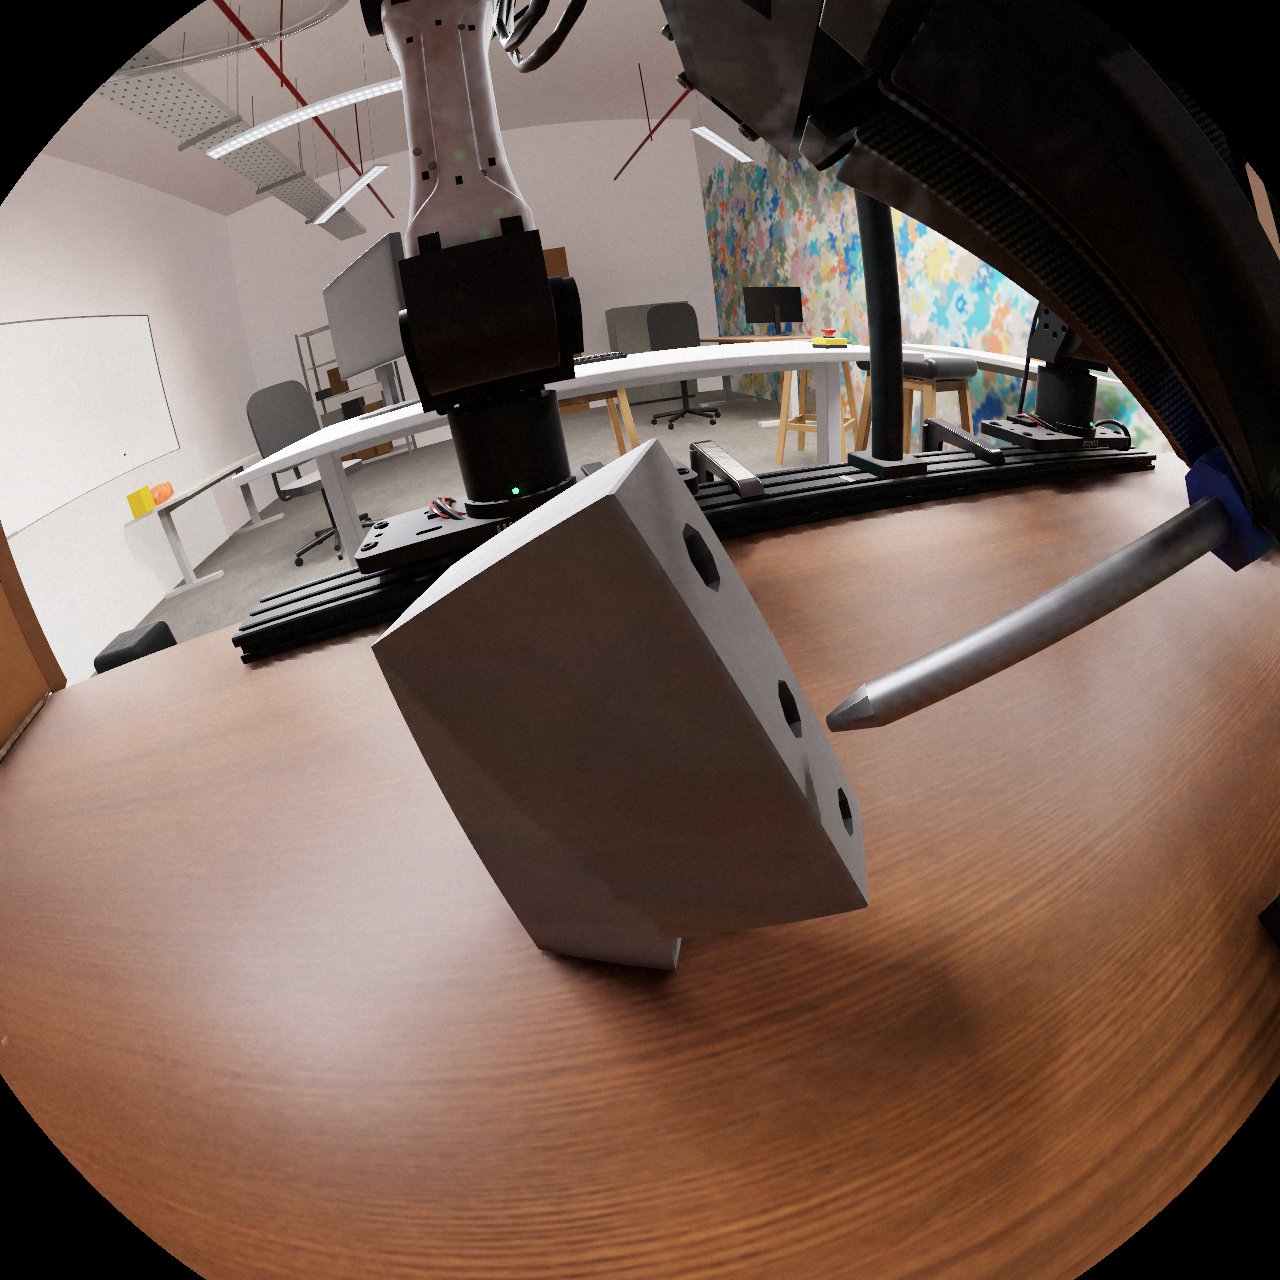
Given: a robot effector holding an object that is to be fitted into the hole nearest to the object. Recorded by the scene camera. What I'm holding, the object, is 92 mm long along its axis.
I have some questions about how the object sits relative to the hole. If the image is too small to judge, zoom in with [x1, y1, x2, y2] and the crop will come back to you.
[750, 540, 1030, 820]
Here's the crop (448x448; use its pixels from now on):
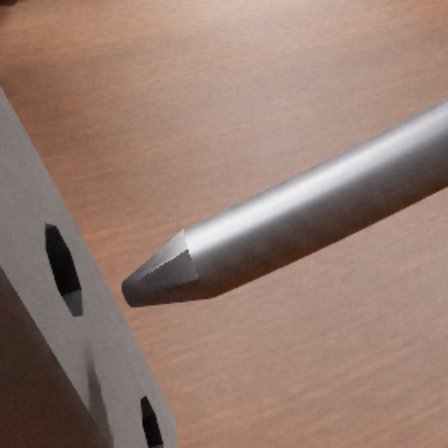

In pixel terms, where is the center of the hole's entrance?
(64, 270)

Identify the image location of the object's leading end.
(126, 295)

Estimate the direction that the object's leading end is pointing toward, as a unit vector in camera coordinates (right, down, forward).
[-0.76, 0.43, 0.48]

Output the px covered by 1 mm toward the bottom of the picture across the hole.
10.8

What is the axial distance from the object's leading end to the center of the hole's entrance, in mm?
5 mm

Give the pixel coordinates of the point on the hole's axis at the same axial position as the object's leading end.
(111, 253)

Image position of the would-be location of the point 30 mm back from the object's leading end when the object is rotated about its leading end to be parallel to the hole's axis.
(432, 180)

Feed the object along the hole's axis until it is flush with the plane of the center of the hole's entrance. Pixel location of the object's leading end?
(79, 311)

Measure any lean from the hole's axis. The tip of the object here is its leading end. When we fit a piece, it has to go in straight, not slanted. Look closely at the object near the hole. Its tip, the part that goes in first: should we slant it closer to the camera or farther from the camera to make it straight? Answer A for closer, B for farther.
A

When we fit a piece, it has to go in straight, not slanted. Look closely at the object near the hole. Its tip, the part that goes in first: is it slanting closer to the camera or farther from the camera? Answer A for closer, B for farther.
B

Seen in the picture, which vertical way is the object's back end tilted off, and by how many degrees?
Up, 4.5°

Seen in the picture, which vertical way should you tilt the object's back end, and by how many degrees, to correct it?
Down, 4.5°

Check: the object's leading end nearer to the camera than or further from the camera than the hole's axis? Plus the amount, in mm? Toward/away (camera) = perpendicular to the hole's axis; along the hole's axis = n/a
further, 1 mm

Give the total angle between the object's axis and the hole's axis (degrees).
5.9 deg

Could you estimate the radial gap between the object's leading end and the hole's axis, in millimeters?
4 mm
